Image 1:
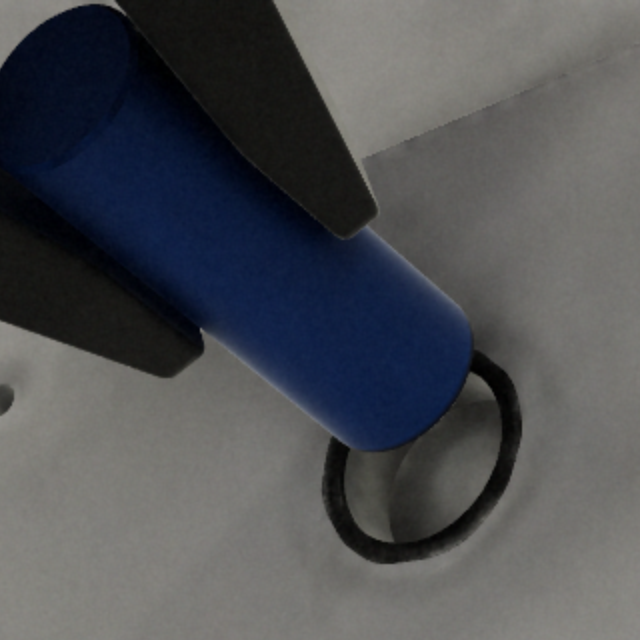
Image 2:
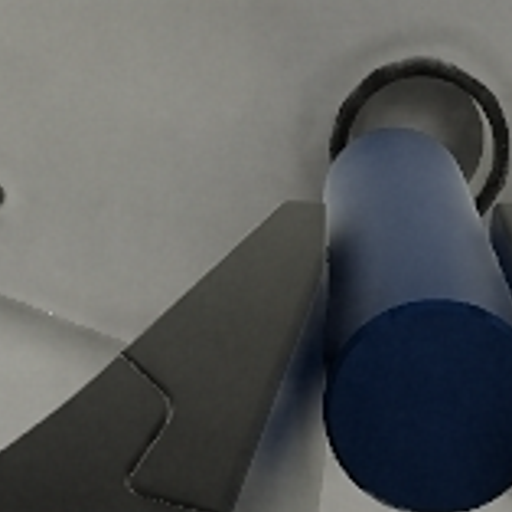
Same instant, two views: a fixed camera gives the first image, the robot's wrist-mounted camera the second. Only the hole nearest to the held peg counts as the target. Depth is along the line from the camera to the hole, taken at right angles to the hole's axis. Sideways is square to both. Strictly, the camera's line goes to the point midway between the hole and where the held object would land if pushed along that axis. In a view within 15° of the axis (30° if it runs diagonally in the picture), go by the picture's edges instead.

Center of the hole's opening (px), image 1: (419, 453)
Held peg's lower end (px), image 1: (402, 375)
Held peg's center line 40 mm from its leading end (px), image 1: (124, 143)
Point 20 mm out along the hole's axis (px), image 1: (289, 360)
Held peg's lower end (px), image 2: (394, 195)
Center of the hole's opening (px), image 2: (420, 150)
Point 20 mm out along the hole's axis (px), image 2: (442, 189)
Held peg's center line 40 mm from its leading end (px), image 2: (425, 354)
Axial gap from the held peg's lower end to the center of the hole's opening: 5 mm
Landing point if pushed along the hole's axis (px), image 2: (391, 186)
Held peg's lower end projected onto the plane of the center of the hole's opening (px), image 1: (432, 398)
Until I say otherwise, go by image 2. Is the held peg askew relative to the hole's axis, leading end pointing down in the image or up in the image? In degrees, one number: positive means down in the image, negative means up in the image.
-4.5
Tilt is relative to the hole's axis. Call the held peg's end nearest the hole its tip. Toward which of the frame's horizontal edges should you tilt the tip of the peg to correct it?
Toward the bottom edge
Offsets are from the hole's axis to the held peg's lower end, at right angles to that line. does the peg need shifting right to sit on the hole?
yes
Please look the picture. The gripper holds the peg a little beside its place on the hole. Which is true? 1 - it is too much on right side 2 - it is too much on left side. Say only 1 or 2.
2
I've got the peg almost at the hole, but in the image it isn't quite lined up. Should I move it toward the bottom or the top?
top
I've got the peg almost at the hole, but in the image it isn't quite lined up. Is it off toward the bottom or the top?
bottom
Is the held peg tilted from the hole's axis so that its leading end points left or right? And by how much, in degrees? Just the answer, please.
Right, 1.3°
